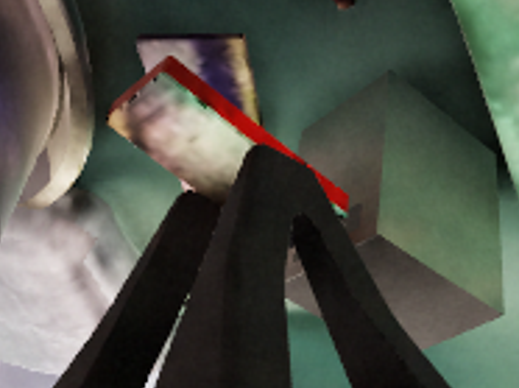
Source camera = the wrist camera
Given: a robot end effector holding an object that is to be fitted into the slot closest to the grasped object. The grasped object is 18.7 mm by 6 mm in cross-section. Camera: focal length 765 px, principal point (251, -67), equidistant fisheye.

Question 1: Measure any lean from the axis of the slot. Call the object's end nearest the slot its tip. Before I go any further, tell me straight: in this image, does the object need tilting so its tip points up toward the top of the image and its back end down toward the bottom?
Yes
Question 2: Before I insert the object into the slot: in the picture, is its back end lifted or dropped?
Lifted
